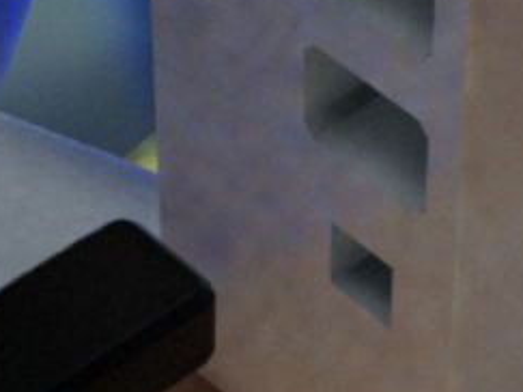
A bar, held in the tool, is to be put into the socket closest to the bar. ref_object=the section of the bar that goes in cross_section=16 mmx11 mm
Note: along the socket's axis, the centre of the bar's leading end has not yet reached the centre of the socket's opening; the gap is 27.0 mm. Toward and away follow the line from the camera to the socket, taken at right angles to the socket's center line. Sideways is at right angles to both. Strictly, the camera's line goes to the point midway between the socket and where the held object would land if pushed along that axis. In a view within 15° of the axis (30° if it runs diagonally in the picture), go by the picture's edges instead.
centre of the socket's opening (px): [364, 129]
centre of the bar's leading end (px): [174, 280]
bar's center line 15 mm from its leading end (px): [61, 353]
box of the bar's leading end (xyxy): [127, 203, 223, 356]
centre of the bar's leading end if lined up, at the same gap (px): [175, 255]
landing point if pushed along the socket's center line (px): [361, 154]

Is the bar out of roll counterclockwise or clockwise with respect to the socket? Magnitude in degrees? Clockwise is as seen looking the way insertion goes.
clockwise, 1°

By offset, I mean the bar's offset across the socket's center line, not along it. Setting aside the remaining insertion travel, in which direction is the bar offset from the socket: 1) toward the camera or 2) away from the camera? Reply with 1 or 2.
2

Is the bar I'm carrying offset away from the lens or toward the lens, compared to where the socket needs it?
It's offset away from the lens.

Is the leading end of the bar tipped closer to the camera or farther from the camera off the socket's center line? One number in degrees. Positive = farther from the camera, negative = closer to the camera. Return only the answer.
+1
